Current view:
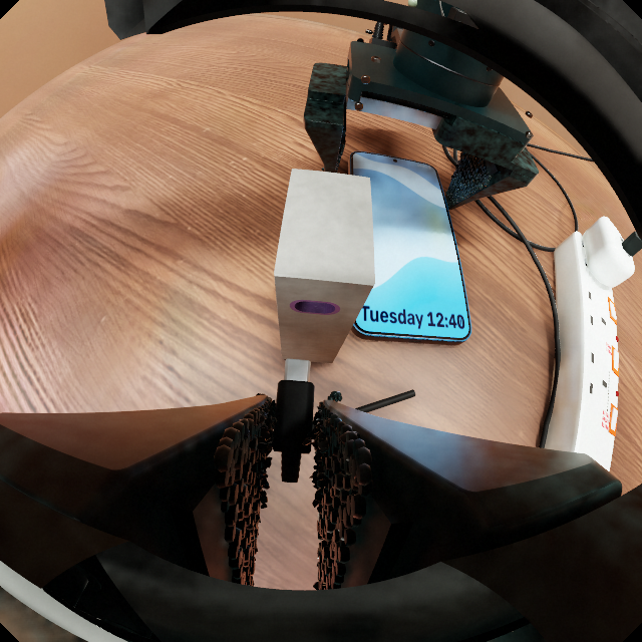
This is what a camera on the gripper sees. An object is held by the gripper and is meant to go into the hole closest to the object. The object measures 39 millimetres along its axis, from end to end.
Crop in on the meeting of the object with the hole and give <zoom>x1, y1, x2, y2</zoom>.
<zoom>190, 240, 430, 480</zoom>
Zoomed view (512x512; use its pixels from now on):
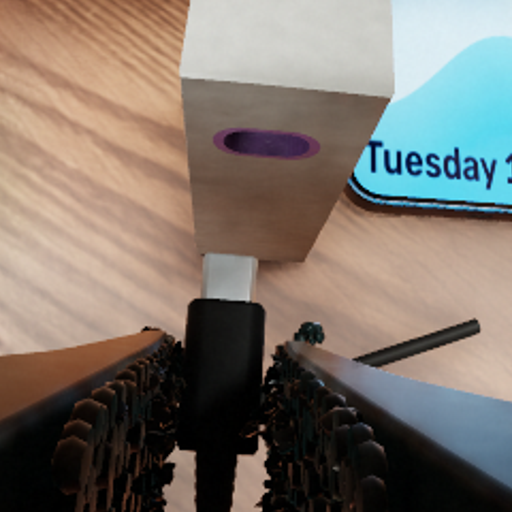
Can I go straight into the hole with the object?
Not yet. Swing the object's back end 4° away from the viewer, pivoting on its leading end. Shift the object 4.1 mm to the right and 8.7 mm toward the viewer. Then push it straight in.
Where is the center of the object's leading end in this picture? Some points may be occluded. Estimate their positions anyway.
(230, 256)
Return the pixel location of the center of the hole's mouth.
(266, 144)
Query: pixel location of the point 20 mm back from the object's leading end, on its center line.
(221, 385)
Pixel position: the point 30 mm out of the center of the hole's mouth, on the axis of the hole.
(252, 346)
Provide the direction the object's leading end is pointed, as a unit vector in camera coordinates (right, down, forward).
[0.05, -0.90, 0.44]
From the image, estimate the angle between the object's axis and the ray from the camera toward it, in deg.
72°
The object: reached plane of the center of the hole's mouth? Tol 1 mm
no
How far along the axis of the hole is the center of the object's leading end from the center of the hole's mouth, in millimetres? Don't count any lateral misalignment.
15.3 mm
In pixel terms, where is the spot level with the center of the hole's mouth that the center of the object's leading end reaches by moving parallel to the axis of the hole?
(238, 164)
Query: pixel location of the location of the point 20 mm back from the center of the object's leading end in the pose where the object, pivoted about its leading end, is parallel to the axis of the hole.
(220, 386)
